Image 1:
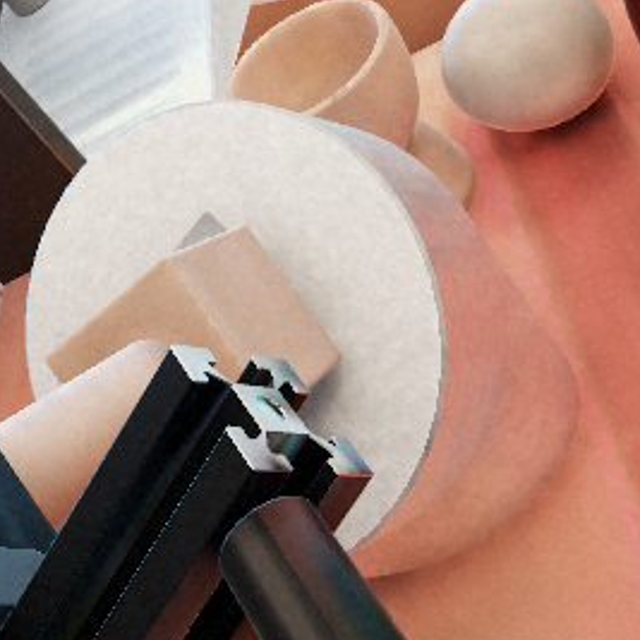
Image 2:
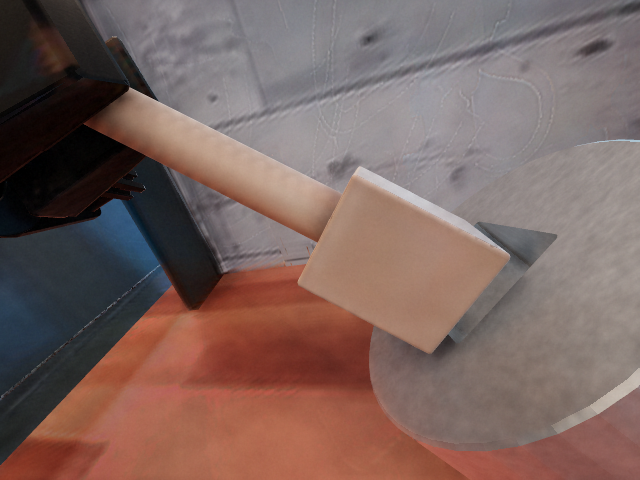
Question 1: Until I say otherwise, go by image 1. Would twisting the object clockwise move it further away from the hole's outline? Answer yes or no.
Yes
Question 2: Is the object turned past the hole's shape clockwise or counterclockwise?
clockwise
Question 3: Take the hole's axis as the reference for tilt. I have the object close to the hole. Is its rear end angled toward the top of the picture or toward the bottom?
Bottom
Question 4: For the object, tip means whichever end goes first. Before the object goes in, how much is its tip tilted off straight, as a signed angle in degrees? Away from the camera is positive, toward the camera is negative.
+4°
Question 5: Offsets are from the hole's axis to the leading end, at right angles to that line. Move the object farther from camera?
Yes
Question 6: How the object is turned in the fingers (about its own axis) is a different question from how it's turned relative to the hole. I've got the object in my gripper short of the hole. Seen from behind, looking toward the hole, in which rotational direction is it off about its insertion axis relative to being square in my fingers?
Clockwise
